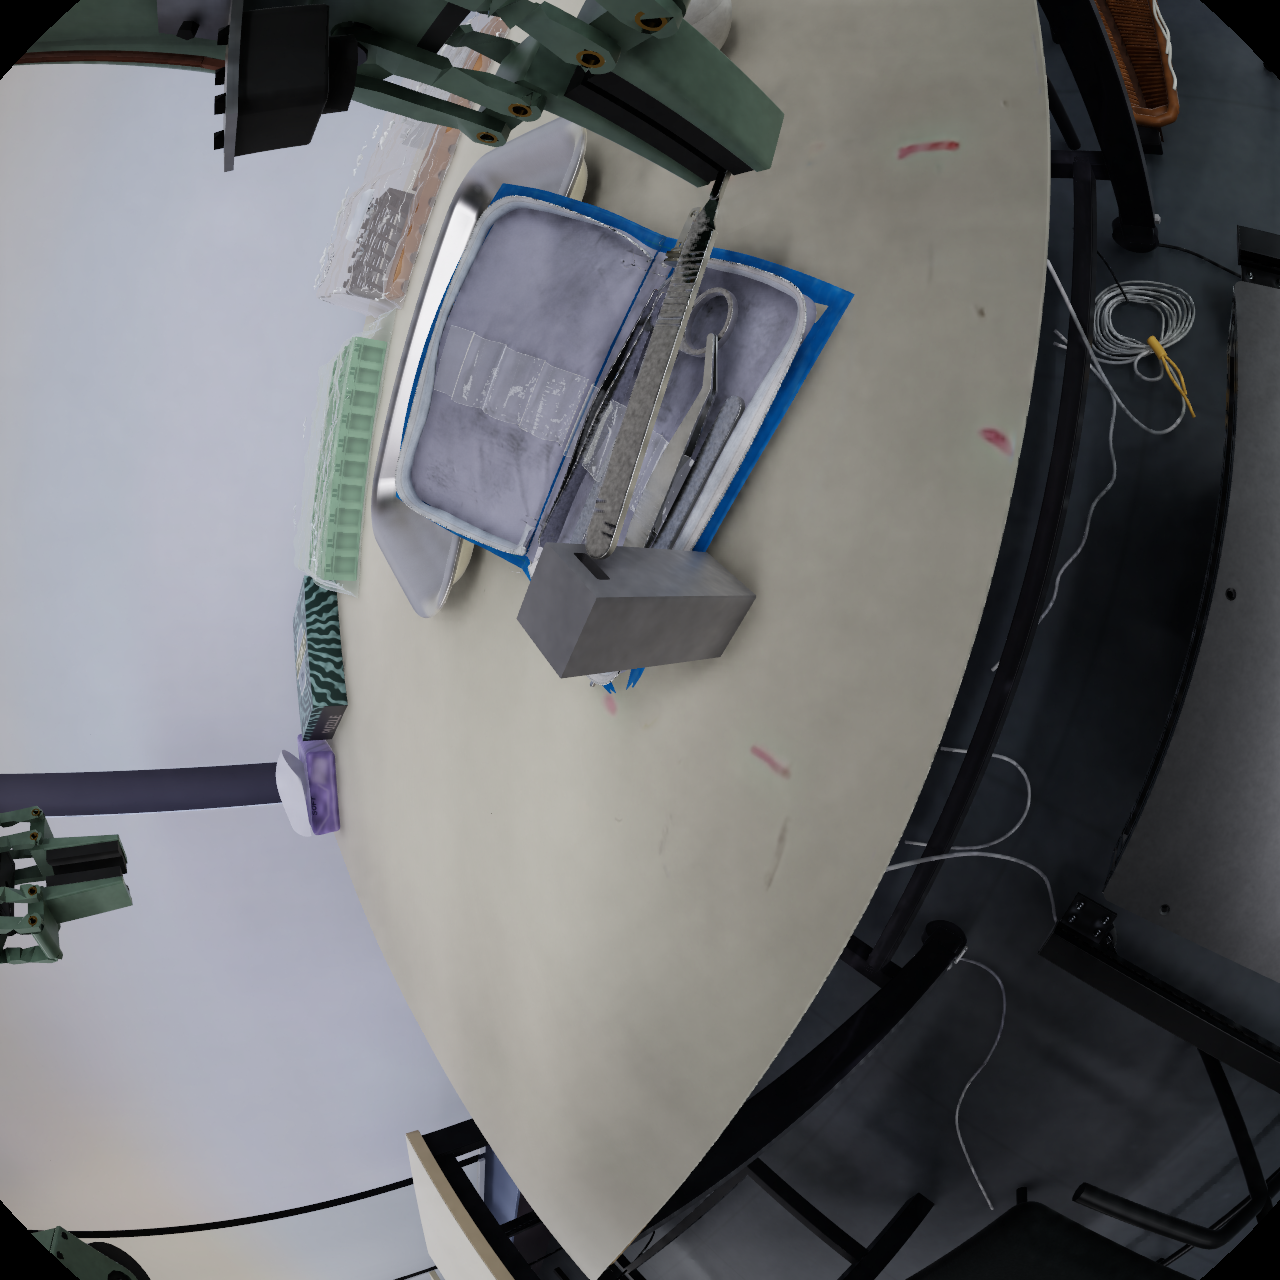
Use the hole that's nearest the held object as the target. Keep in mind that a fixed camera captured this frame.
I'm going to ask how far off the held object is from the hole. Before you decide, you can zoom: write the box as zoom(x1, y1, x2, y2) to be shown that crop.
zoom(520, 450, 690, 620)
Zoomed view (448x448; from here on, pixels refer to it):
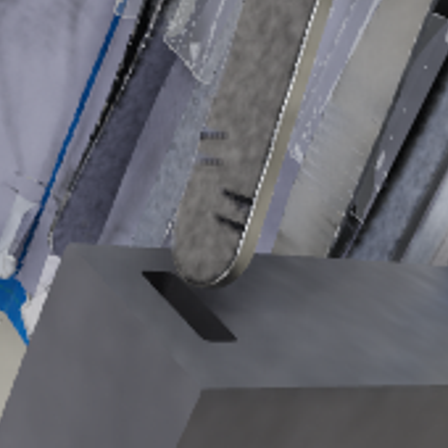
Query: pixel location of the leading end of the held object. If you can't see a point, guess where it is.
(198, 286)
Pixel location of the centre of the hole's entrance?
(188, 305)
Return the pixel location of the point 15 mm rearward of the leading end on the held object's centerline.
(245, 133)
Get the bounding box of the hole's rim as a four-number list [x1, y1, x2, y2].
[138, 270, 241, 341]
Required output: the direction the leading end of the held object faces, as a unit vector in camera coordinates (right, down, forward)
[-0.30, 0.93, 0.20]
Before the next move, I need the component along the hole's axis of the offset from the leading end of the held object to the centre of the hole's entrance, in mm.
2
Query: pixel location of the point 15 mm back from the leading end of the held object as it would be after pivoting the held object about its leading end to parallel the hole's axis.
(260, 147)
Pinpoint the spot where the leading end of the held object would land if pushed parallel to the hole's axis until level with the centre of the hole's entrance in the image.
(189, 306)
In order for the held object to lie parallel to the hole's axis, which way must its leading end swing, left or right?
left
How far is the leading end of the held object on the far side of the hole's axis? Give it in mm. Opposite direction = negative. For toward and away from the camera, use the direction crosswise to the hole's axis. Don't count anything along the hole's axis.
0
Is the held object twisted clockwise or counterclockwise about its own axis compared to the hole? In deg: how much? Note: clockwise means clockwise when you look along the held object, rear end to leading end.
2 degrees counterclockwise
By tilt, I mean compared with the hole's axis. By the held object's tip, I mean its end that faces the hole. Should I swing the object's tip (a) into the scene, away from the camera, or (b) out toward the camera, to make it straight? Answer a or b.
a
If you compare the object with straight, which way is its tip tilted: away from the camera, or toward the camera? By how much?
Toward the camera, 19 degrees
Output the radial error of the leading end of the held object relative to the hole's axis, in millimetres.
0
